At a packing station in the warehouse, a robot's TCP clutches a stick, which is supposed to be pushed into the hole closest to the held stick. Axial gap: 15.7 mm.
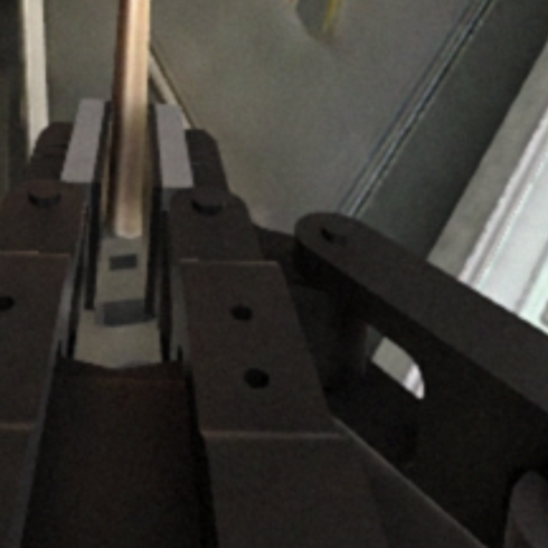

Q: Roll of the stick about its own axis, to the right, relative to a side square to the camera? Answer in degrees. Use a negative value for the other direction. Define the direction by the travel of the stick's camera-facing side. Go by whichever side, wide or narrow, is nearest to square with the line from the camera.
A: +3
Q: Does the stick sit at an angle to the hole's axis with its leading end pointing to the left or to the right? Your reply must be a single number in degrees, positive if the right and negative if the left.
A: -7
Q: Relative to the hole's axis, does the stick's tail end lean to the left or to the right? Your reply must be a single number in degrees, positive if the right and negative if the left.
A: +7
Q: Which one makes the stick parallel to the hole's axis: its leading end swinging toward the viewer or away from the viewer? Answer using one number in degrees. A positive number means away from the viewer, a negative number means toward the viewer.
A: -1
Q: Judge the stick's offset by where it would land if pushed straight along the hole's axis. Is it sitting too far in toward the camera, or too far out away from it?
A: Too far out away from it
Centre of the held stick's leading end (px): (122, 232)
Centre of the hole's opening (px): (128, 312)
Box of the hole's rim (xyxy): [98, 297, 157, 326]
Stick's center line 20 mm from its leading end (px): (128, 137)
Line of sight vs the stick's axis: 65 deg
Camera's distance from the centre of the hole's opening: 17.0 cm
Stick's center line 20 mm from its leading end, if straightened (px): (116, 137)
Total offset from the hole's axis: 1.8 mm
